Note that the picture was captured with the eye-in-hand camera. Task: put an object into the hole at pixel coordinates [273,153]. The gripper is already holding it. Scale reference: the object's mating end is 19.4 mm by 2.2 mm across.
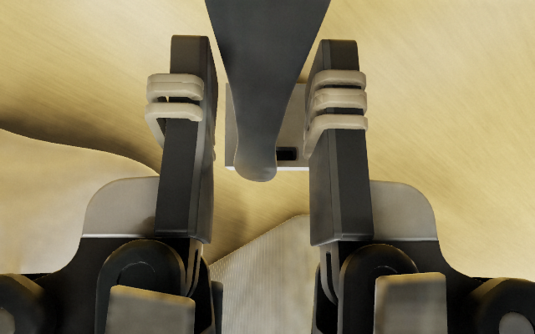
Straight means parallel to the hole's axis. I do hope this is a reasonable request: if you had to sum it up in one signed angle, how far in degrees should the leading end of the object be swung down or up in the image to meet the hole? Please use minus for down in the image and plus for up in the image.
+11°
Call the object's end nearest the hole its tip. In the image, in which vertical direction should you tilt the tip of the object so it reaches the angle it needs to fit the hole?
Up
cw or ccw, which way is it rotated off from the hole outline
cw
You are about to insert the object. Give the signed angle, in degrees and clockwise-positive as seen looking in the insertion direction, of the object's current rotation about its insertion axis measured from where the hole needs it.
+9°
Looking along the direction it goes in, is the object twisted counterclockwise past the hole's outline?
No.
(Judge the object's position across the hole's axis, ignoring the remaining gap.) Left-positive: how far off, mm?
10.0 mm
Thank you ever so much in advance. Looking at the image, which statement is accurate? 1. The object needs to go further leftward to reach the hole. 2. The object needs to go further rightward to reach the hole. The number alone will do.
2
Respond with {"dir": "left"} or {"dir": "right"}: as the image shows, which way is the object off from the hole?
{"dir": "left"}
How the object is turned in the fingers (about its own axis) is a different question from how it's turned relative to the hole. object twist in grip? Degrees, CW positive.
+9°
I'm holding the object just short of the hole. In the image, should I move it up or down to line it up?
up
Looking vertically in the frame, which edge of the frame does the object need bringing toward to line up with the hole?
The top edge
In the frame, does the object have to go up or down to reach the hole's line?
It has to go up in the frame.
